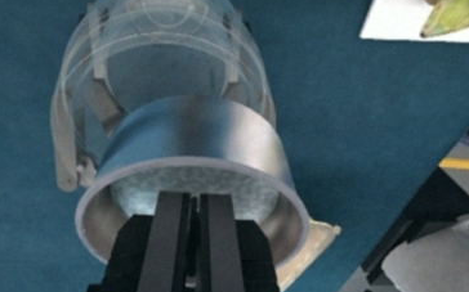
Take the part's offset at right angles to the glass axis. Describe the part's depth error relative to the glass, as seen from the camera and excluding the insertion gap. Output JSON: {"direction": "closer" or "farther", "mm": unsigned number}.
{"direction": "farther", "mm": 3.5}
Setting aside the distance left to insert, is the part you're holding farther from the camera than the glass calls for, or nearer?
Farther
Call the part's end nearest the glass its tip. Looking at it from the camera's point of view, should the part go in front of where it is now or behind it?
front
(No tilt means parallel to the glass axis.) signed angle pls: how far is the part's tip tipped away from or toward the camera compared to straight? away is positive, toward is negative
-6°
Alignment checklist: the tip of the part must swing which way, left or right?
left
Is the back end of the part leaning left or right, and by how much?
Left, 6°
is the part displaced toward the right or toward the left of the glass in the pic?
toward the right
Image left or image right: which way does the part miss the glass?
Image right
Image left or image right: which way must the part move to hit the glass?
Image left
